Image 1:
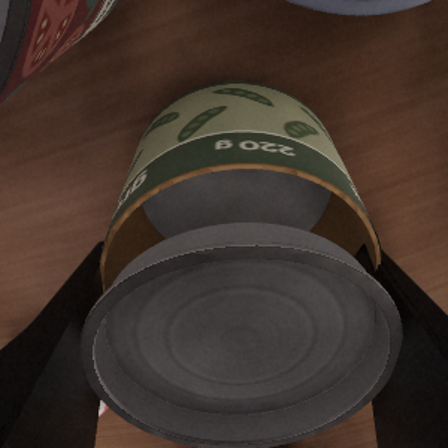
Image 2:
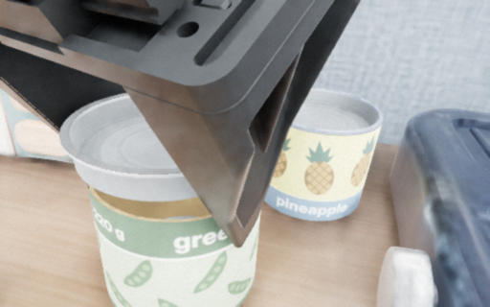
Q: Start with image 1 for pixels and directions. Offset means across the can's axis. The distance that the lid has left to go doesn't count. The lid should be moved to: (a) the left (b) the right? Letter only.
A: b
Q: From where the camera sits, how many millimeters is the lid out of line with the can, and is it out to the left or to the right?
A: 0.8 mm, to the left
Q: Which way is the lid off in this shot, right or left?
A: It's off to the left.
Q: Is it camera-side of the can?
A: No.
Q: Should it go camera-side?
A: Yes.
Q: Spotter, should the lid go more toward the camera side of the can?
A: Yes
